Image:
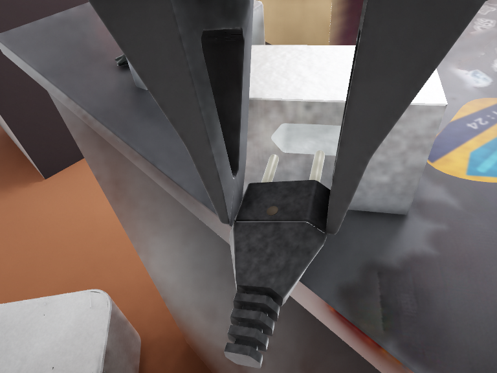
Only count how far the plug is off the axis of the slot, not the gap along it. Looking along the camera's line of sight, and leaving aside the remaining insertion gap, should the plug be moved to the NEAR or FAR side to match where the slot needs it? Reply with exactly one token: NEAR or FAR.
NEAR
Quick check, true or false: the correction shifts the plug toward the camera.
True
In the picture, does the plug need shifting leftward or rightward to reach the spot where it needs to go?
It needs shifting rightward.
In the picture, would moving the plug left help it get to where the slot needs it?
No
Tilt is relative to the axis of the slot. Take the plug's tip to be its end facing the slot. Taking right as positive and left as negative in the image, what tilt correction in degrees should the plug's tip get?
-4.1°
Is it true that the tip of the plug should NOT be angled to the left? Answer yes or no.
no
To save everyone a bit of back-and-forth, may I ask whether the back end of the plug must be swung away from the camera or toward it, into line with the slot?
Toward
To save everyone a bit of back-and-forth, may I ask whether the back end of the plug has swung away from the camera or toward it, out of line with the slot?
Away
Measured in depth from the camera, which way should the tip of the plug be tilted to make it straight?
Away from the camera
